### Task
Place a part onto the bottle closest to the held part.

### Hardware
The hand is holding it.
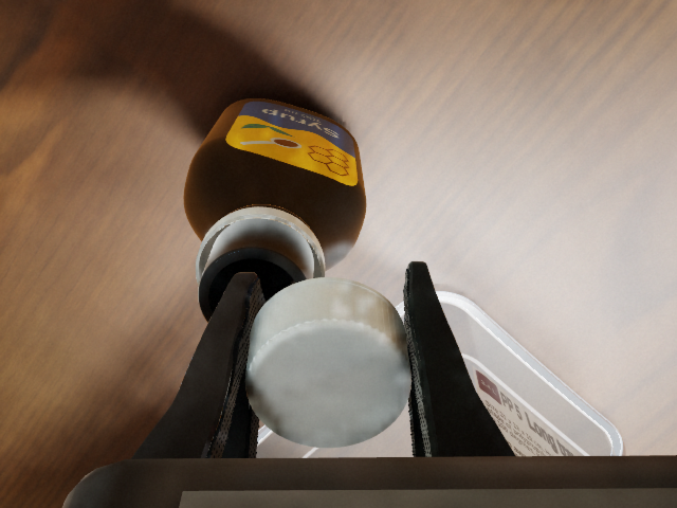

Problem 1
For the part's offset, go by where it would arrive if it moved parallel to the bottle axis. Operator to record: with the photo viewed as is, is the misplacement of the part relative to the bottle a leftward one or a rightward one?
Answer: Rightward

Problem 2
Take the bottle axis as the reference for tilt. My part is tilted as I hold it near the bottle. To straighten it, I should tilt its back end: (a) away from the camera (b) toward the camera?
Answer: b
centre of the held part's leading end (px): [328, 343]
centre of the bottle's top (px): [254, 299]
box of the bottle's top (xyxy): [197, 248, 311, 348]
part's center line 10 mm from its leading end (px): [328, 376]
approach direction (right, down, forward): [0.00, -0.42, 0.91]
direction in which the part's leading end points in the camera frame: [-0.02, -0.49, 0.87]
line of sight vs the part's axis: 36 degrees
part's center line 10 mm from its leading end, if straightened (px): [327, 372]
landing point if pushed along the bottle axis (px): [329, 301]
